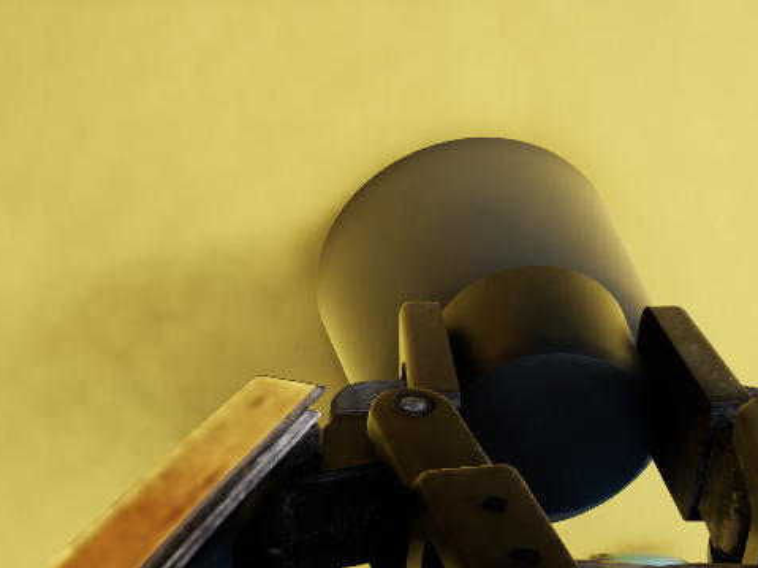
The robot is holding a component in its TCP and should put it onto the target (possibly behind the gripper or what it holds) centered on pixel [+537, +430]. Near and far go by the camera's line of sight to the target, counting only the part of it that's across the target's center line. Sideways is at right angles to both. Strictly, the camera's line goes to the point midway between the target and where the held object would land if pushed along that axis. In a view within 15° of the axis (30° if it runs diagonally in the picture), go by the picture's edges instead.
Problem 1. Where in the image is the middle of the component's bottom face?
[526, 350]
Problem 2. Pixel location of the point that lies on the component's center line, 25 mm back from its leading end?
[546, 434]
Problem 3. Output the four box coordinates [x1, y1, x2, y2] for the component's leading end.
[427, 265, 626, 425]
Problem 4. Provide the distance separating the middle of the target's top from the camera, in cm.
20.2 cm
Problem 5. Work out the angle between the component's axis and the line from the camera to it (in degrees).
36°
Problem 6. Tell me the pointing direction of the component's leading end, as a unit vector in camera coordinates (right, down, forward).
[0.04, -0.60, 0.80]
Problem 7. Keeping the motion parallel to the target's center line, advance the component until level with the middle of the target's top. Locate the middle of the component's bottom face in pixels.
[518, 333]
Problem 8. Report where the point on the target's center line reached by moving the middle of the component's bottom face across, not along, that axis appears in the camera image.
[545, 447]
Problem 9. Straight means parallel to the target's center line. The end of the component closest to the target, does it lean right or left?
It leans right.
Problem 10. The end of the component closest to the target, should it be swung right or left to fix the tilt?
It should be swung left.
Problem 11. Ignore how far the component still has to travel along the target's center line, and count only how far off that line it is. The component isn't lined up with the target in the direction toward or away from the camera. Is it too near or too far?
Too near
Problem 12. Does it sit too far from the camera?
No.
